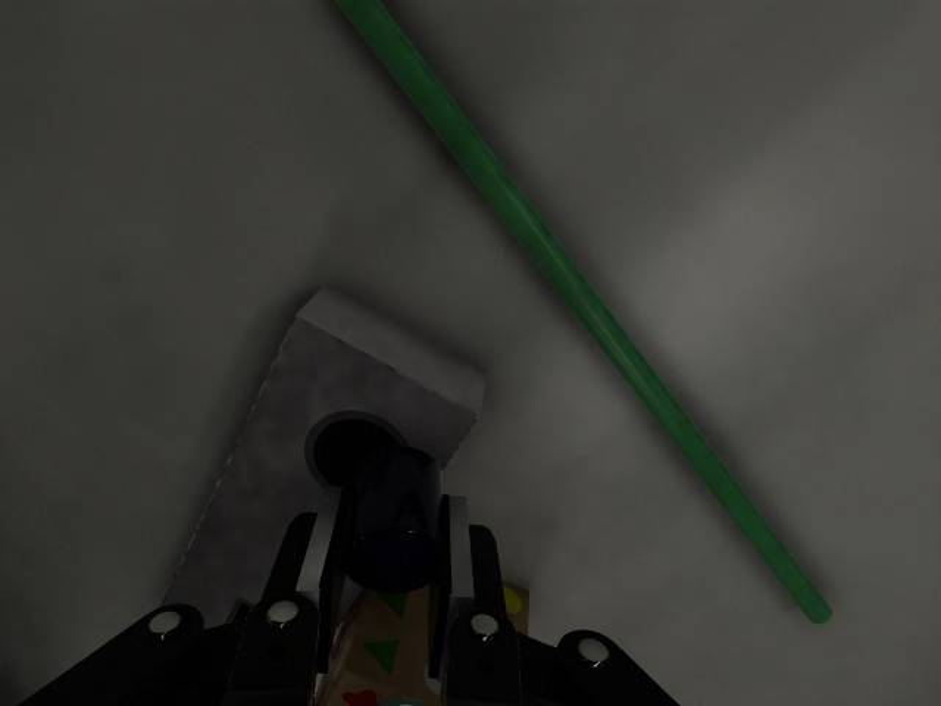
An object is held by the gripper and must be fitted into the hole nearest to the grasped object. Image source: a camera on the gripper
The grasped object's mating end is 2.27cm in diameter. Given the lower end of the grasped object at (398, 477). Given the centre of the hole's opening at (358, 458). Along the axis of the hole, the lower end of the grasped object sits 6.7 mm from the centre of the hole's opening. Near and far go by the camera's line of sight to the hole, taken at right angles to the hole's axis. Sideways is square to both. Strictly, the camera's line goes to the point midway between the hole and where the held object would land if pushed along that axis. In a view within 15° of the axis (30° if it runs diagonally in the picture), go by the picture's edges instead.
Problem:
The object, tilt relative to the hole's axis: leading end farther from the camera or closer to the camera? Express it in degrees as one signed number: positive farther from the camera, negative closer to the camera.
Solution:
-5.8
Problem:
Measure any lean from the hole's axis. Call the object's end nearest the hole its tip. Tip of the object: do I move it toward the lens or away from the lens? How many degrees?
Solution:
Away from the lens, 5.8°
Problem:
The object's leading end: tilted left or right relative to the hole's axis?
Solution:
left
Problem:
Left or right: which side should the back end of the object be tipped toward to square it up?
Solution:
Left
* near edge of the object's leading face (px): (412, 446)
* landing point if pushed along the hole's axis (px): (403, 462)
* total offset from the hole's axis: 12.4 mm
